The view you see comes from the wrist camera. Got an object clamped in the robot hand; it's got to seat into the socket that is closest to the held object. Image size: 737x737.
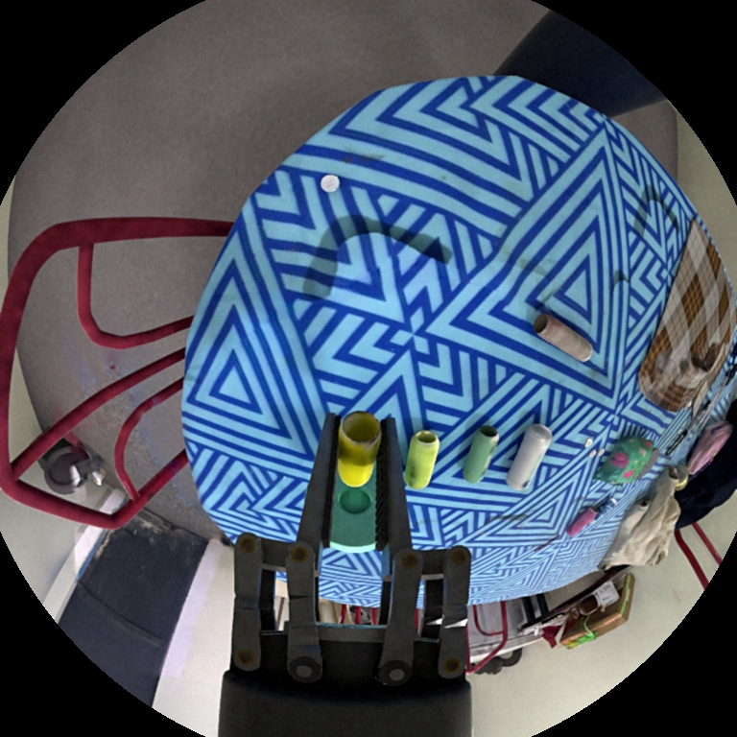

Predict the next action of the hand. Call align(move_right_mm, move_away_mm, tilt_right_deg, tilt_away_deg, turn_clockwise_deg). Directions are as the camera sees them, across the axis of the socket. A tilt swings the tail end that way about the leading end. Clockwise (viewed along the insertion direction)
align(0.2, -3.2, -3, 5, 0)
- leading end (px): x=354, y=473
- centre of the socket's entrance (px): x=354, y=498
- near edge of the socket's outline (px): x=355, y=514
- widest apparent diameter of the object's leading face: 29 px
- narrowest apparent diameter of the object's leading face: 26 px
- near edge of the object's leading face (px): x=354, y=486
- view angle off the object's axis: 23°
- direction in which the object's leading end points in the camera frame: [-0.09, 0.70, 0.71]
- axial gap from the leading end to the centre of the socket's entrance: 35.3 mm
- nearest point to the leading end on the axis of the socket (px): x=354, y=478
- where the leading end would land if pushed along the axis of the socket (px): x=354, y=494
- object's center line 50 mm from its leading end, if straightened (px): x=354, y=427
